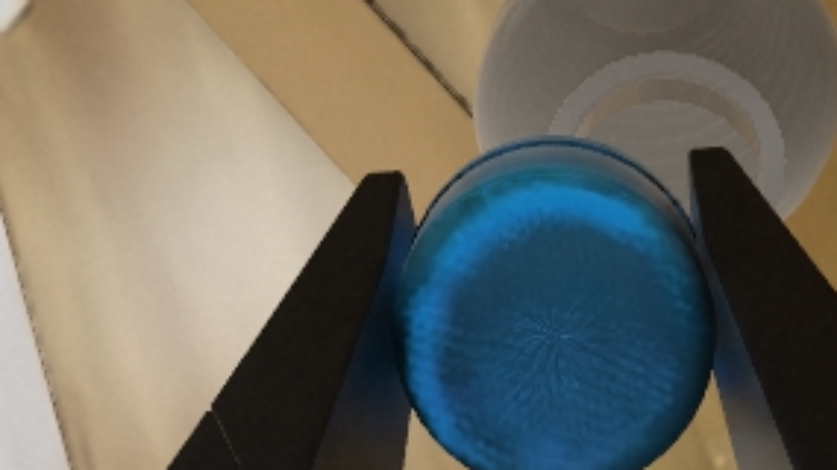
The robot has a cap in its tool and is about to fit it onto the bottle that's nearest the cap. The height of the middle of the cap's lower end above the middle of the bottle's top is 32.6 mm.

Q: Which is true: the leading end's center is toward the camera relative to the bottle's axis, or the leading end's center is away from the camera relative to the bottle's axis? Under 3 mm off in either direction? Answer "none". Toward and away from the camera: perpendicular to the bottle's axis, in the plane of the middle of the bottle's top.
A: Toward
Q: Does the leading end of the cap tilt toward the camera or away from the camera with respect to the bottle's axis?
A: Away
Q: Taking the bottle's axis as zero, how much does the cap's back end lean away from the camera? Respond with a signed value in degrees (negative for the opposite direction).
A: -9
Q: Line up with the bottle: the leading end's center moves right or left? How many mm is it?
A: Right, 13.6 mm
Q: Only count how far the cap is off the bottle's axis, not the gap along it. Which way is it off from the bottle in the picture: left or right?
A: Left
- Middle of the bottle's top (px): (664, 195)
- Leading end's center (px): (556, 285)
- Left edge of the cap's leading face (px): (407, 294)
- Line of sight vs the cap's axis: 16°
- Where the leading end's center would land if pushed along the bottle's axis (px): (559, 174)
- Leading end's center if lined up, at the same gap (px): (686, 312)
